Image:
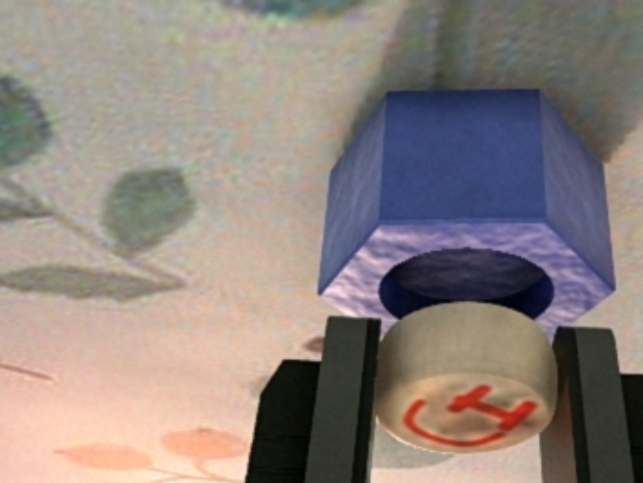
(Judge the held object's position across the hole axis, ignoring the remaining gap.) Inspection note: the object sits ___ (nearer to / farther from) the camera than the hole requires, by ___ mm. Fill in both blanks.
Nearer to, 4.5 mm
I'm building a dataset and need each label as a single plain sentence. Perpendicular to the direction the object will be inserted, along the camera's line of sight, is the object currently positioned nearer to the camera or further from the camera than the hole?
It is positioned nearer to the camera.
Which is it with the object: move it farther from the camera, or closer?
Move it farther from the camera, 4.5 mm.
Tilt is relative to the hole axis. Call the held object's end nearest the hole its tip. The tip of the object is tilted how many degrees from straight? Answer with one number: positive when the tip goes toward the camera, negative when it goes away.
-6°
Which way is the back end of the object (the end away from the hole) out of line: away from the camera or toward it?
Toward it
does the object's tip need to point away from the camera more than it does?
no
